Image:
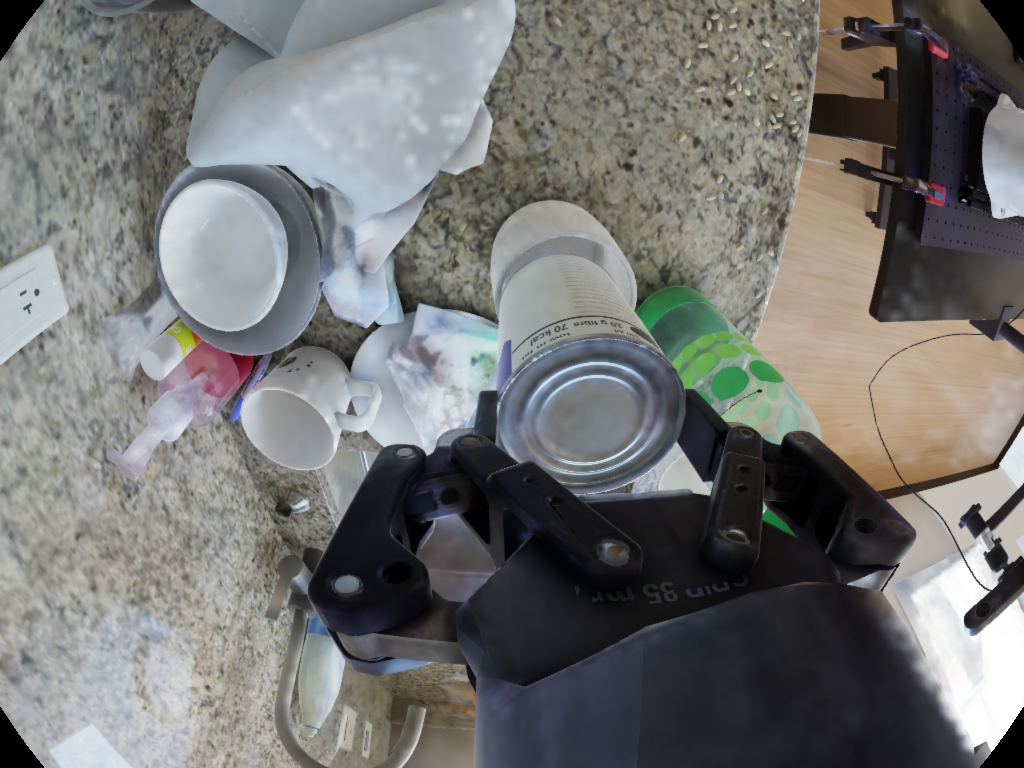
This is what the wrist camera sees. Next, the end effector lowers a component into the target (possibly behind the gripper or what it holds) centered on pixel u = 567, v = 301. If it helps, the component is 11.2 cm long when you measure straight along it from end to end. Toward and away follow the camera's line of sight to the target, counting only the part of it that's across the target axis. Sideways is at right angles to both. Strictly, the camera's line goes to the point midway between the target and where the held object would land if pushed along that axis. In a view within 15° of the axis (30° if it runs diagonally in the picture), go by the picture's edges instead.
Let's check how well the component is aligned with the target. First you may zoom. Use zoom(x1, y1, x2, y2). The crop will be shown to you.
zoom(440, 220, 770, 550)
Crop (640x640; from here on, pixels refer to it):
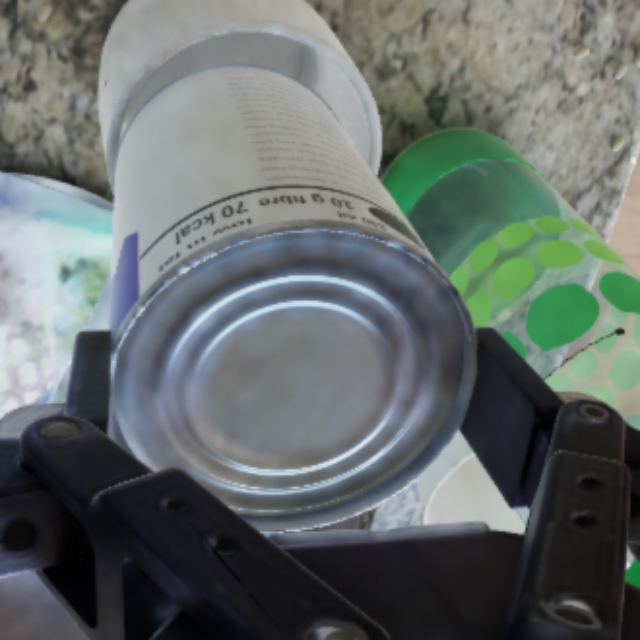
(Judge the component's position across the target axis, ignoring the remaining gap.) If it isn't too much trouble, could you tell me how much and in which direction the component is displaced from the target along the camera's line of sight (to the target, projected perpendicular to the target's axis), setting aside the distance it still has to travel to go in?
3.5 mm away from the camera
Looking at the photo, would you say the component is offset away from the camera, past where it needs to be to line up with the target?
Yes
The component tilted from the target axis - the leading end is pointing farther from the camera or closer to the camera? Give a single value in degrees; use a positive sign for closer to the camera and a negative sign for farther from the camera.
-2
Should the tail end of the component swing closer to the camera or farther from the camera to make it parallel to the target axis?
Farther
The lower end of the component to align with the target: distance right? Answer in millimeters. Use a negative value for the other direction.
6.4
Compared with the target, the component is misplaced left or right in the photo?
Left
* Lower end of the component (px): (233, 178)
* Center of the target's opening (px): (247, 157)
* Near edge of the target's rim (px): (205, 37)
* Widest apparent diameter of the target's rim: 257 px
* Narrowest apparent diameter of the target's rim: 235 px
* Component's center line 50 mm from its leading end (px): (255, 252)
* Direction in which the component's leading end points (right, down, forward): [-0.01, -0.53, 0.85]
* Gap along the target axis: 3.9 mm
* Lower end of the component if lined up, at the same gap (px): (249, 162)
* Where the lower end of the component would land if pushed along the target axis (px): (231, 173)
